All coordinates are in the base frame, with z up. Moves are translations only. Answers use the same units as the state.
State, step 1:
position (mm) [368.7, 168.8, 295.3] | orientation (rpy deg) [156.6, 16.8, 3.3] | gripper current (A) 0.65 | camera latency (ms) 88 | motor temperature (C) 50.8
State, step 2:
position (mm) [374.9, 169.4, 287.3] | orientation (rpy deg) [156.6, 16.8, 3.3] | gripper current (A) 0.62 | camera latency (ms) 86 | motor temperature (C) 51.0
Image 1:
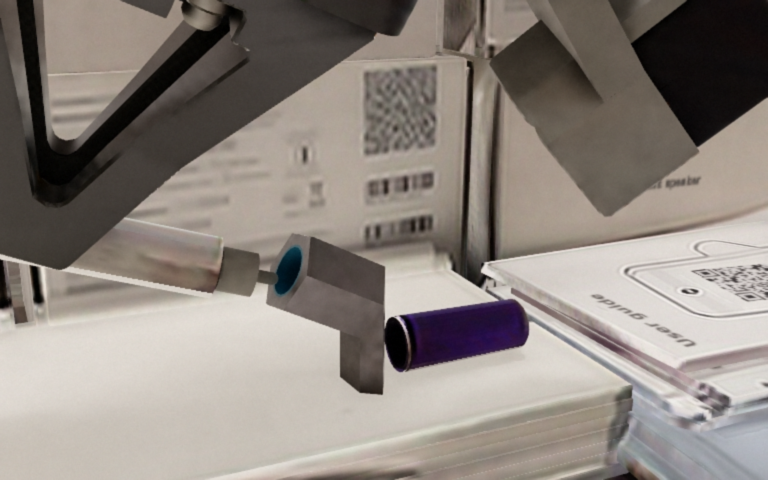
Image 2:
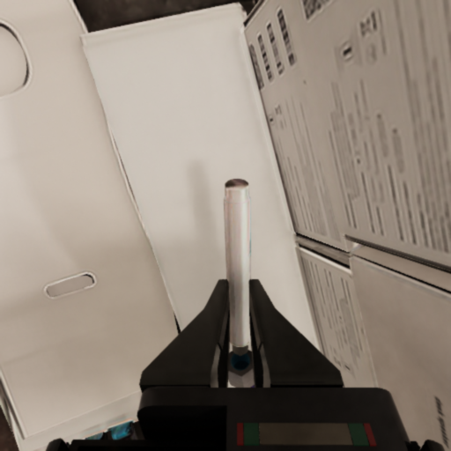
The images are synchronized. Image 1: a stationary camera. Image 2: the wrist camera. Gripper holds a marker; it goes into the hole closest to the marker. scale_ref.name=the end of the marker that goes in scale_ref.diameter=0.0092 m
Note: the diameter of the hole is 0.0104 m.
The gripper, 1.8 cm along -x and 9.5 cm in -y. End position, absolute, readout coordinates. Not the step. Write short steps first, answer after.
Now at [374.9, 169.4, 287.3]
Move by [-18.0, -95.0, 0.0]
x: 374.9 - 18.0 = 356.9
y: 169.4 - 95.0 = 74.4
z: 287.3 + 0.0 = 287.3
Answer: [356.9, 74.4, 287.3]
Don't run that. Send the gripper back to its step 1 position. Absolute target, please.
[368.7, 168.8, 295.3]
